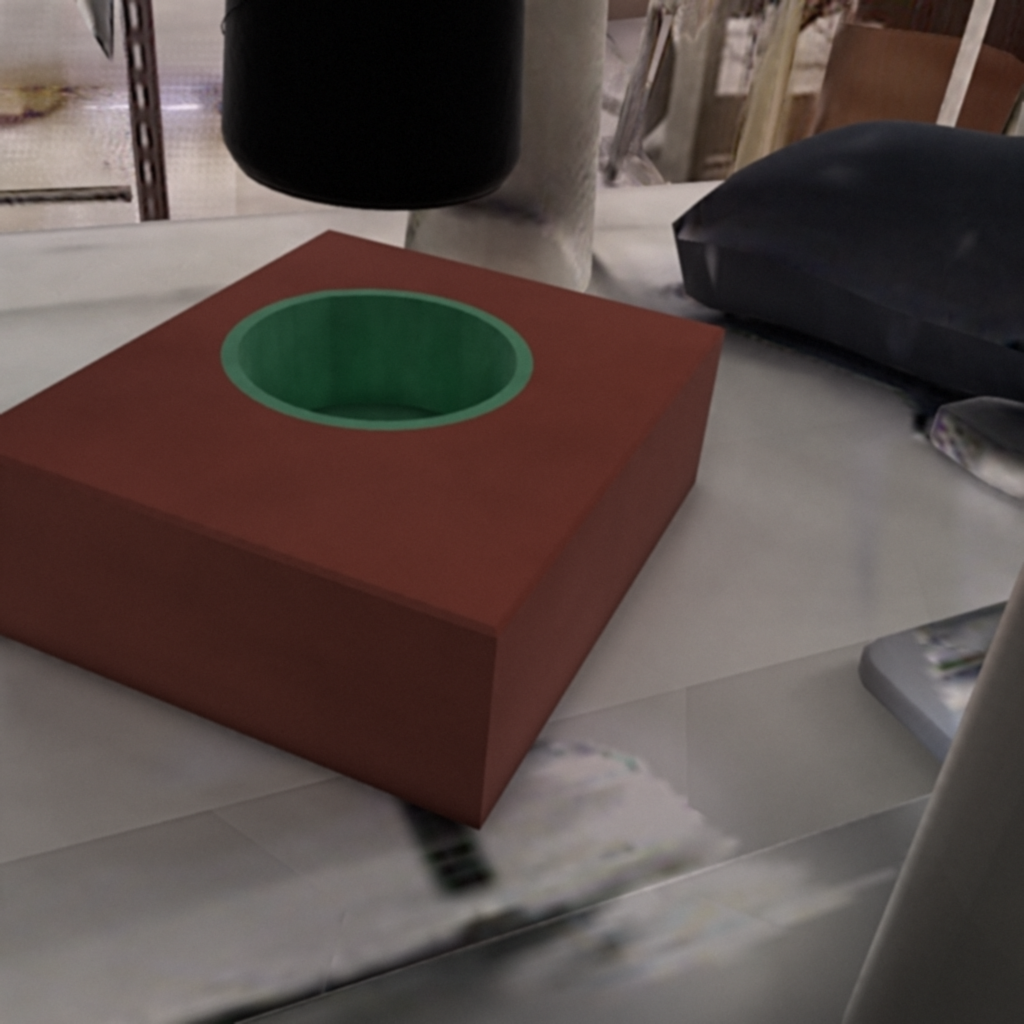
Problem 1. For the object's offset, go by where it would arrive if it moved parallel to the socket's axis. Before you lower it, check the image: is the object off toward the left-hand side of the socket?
Yes
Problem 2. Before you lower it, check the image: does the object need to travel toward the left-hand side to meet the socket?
No
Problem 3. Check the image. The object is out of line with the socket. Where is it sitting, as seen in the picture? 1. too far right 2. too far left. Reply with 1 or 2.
2
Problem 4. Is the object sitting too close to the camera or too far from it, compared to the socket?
Too far
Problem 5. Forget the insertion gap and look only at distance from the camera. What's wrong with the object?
Too far from the camera.
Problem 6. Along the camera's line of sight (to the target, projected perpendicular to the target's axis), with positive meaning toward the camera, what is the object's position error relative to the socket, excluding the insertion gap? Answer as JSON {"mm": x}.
{"mm": -2.2}
